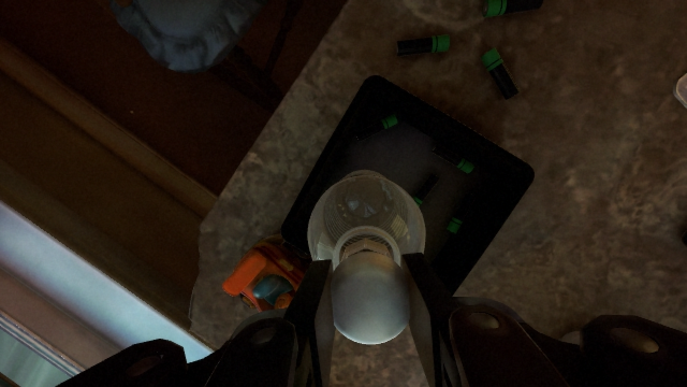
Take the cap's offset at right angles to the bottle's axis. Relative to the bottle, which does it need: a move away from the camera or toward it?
toward
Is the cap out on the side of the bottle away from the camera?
Yes
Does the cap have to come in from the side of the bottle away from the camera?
Yes
